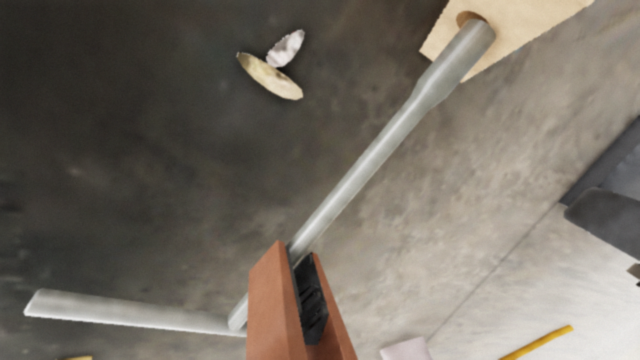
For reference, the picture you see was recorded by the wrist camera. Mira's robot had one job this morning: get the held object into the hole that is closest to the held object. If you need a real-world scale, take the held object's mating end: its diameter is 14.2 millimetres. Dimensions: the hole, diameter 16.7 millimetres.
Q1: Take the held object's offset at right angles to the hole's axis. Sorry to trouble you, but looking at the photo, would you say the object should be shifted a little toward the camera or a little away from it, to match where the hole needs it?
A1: away
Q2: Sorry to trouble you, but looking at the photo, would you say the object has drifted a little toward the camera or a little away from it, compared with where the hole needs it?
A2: toward
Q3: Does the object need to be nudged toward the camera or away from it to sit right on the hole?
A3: Away from it
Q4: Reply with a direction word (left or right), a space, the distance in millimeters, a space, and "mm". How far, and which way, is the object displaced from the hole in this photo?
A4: right 4 mm
